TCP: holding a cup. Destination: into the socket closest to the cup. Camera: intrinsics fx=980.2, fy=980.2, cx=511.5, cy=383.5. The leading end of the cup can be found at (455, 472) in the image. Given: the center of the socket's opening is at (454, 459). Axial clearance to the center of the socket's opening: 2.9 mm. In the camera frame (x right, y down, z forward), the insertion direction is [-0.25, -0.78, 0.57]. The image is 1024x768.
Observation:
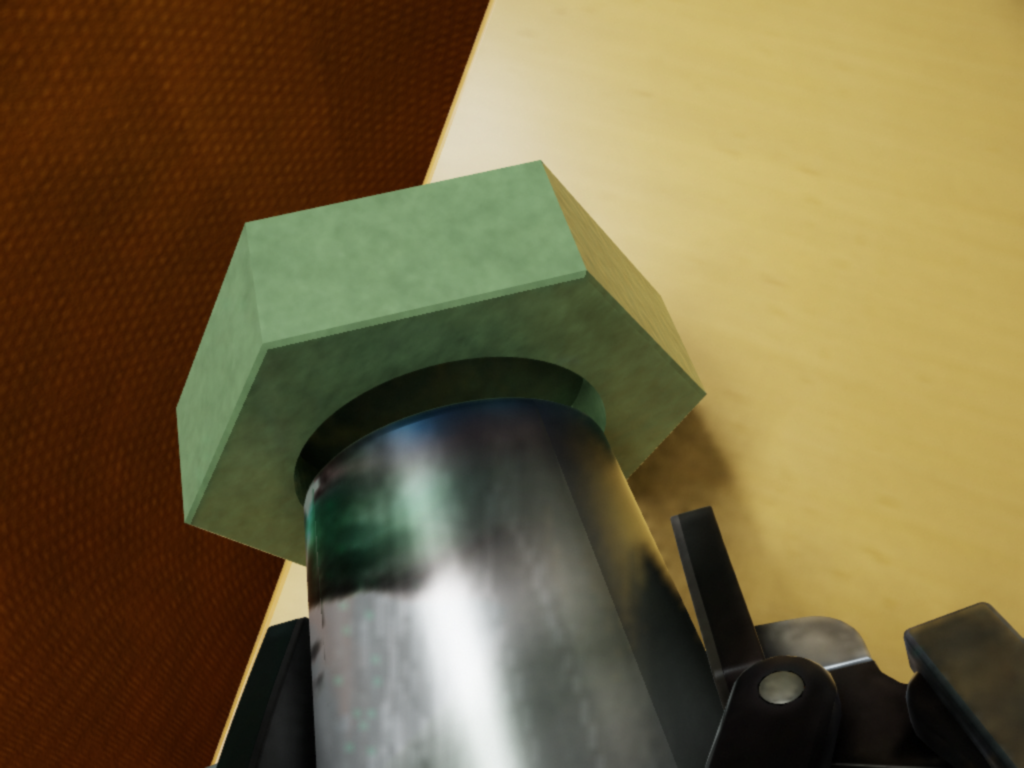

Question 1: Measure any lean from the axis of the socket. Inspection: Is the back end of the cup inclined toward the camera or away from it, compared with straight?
The back end is inclined 6° away from the camera.
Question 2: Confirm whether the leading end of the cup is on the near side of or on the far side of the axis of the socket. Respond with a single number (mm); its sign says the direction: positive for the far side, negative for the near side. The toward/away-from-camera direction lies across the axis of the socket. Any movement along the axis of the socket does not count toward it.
-0.3
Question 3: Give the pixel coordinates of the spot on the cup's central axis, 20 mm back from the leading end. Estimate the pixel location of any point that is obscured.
(482, 579)
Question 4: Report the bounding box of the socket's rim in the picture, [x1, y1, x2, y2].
[294, 357, 605, 540]
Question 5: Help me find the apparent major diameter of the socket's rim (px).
320 px
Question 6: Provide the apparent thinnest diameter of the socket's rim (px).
169 px
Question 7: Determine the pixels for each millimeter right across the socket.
5.7
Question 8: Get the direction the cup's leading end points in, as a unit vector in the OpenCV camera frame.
[-0.25, -0.84, 0.49]
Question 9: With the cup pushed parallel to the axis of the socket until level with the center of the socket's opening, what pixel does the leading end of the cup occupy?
(452, 458)
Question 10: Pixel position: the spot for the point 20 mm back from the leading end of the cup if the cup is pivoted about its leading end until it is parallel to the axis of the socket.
(483, 574)
